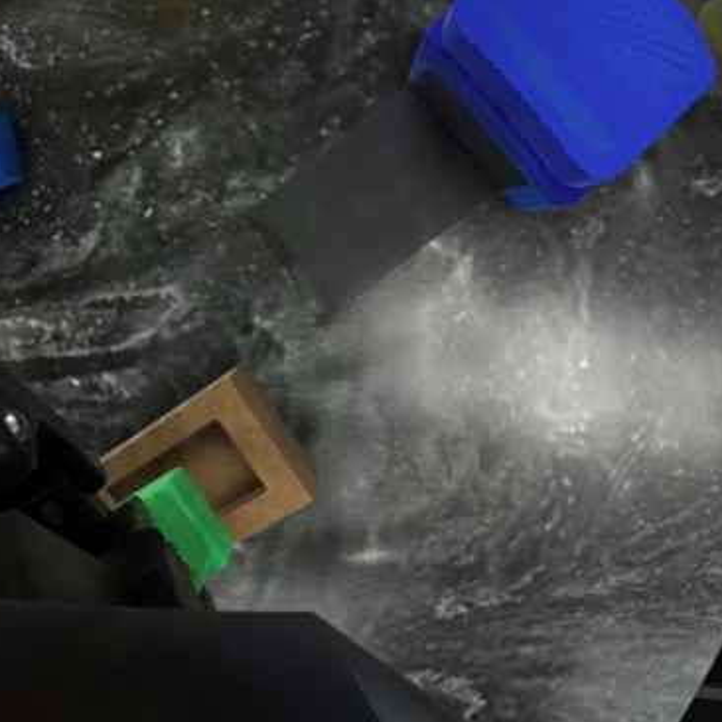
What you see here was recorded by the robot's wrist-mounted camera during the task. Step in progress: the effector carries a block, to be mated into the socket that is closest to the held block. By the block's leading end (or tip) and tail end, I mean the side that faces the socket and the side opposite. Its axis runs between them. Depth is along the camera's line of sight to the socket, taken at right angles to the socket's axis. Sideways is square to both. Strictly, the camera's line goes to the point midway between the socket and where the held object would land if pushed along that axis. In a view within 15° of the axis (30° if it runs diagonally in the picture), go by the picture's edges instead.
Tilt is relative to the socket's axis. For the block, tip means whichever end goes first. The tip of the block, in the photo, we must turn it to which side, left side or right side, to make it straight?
right

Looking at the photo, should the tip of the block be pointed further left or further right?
It should be pointed further right.

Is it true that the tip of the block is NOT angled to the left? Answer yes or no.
no

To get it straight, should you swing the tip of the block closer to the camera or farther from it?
closer

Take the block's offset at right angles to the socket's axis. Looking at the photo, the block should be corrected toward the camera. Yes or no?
Yes

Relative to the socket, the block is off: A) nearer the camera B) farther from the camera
B
